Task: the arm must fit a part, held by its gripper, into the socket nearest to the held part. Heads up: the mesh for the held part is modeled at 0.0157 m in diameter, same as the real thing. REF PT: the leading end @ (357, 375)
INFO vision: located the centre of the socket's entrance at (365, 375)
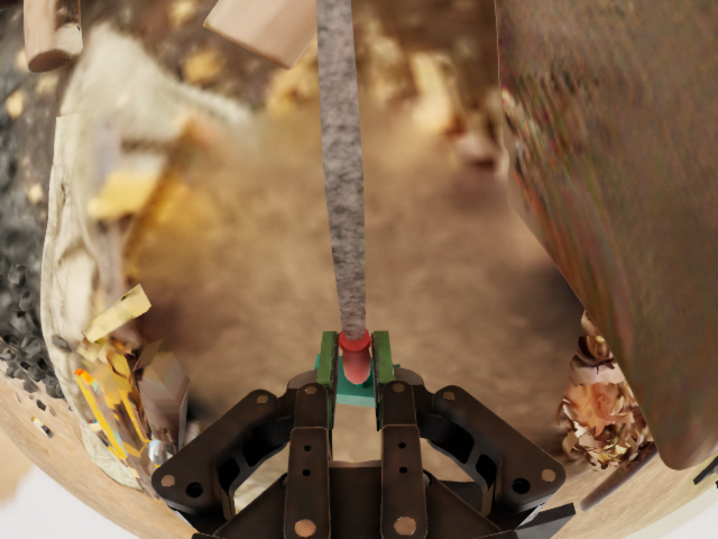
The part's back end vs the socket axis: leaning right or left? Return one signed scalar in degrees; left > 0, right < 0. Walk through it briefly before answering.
Leading end at (357, 375)
50 mm back along its center line: (355, 346)
If it were straight, that would be at (329, 347)
The difference has a component of 25.2 px right
At about 1.91 px/mm, that's 25.2 / 1.91 = 13.2 mm
Its back end leans asin(13.2 / 50) = 15° that way, so its leading end points left
Answer: -15
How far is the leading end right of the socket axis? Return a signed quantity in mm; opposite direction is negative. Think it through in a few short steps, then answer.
Leading end at (357, 375), socket at (365, 375)
Gap along the axis ≈ 4.2 mm
Pushed straight in, it lands at (359, 377)
Its miss has a component of 5.7 px left
Scale that way ≈ 1.49 px/mm
Offset = 5.7 / 1.49 = 3.8 mm
Answer: -3.8
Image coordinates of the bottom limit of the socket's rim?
(365, 388)
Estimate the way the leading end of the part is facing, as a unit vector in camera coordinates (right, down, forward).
[0.02, 0.59, 0.81]
